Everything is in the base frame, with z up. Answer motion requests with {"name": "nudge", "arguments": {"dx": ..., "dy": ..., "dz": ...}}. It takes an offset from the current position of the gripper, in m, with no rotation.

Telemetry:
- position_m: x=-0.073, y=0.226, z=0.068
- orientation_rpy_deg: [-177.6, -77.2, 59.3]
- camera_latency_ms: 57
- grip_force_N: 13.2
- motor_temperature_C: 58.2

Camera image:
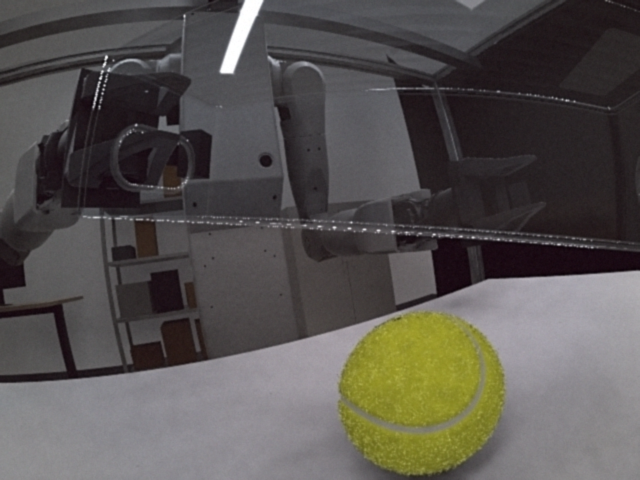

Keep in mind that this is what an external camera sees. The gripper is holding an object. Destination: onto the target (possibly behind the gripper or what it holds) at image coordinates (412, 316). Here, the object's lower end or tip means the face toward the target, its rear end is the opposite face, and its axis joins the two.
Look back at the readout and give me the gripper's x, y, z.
x=-0.073, y=0.226, z=0.068
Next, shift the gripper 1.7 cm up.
{"name": "nudge", "arguments": {"dx": 0.000, "dy": 0.000, "dz": 0.017}}
